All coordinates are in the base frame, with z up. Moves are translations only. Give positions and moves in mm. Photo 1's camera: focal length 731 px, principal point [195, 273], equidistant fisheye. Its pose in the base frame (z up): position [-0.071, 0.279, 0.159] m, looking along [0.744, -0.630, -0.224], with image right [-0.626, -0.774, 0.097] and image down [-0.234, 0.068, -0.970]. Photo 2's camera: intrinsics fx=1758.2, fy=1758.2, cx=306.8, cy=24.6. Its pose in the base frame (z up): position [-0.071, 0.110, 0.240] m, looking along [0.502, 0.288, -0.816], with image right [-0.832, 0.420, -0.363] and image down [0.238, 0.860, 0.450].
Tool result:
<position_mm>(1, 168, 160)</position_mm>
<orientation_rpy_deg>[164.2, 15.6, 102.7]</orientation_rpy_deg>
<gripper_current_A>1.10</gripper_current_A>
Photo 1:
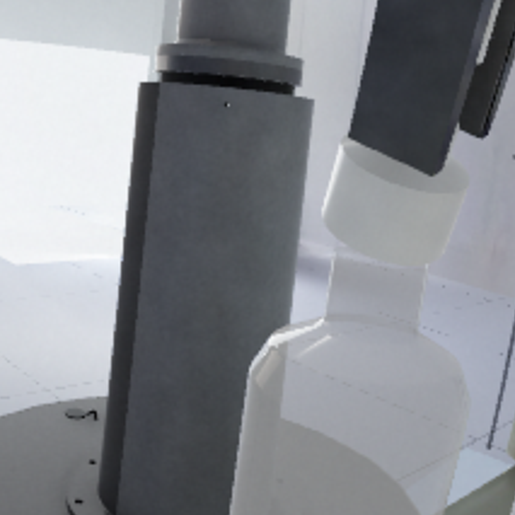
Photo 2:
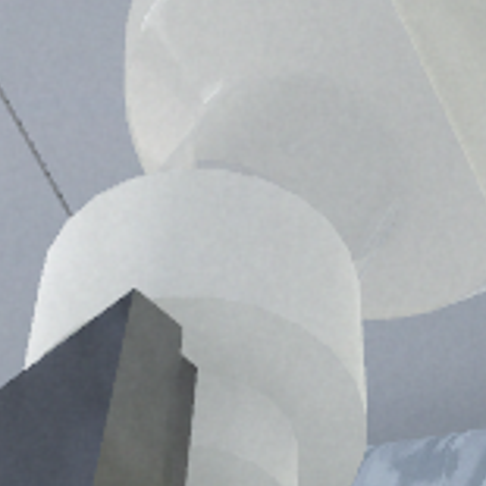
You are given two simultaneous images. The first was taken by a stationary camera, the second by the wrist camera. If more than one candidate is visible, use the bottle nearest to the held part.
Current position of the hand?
(1, 168, 160)
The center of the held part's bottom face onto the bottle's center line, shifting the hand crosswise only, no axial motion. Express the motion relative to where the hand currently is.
(-1, 0, 0)
